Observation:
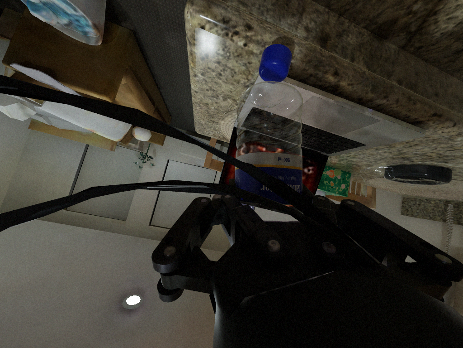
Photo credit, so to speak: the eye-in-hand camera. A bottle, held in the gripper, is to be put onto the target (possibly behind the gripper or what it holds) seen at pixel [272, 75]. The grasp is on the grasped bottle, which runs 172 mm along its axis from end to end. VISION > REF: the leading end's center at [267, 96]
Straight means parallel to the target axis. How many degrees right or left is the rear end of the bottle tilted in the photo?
12° right.
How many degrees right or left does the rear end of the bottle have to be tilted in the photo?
12° left.
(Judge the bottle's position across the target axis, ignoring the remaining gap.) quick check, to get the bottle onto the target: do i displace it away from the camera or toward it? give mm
toward the camera, 3.0 mm
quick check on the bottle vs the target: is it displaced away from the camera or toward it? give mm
away from the camera, 3.0 mm
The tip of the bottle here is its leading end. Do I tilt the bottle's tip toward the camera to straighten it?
No.
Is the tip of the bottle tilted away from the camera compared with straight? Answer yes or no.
no
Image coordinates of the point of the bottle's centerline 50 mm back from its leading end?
[266, 143]
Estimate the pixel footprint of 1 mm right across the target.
1.0
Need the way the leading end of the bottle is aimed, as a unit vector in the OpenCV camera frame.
[0.04, -1.00, 0.08]
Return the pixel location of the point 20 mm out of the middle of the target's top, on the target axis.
[268, 92]
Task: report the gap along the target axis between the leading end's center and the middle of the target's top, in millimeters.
22.2 mm
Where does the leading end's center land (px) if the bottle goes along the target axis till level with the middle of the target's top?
[272, 77]
